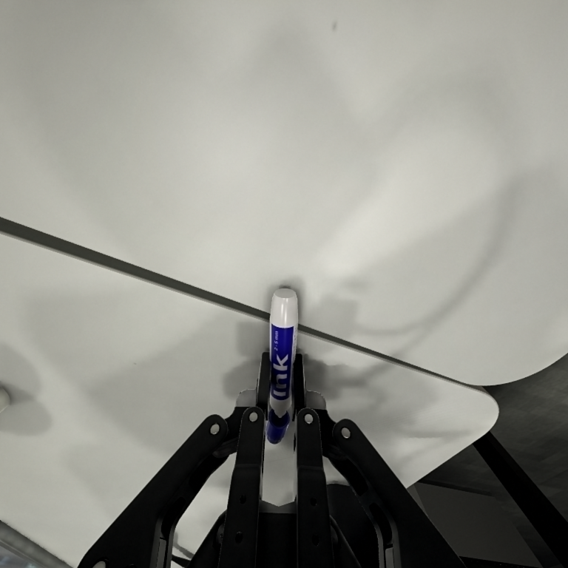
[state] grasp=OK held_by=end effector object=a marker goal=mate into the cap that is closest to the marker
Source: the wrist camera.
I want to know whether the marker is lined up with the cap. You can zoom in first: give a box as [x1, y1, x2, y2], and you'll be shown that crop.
[230, 350, 330, 450]
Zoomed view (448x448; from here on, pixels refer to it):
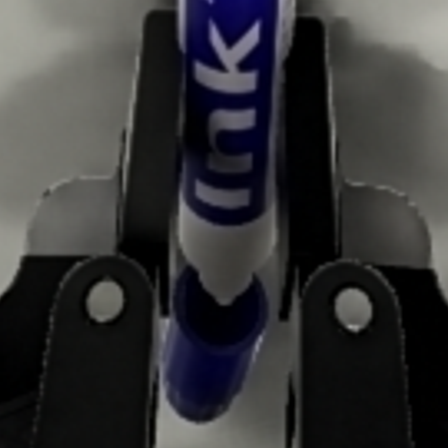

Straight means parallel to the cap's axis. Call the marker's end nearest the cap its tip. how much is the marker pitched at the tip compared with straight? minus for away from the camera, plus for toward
-3°

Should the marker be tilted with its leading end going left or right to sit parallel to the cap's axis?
left

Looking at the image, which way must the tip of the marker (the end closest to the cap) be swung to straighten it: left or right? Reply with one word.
left
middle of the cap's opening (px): [220, 302]
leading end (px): [224, 293]
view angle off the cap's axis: 32°
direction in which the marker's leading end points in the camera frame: [-0.04, 0.90, 0.42]
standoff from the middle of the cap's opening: 3 mm
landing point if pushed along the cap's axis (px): [221, 303]
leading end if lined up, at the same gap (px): [223, 293]
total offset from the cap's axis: 0 mm
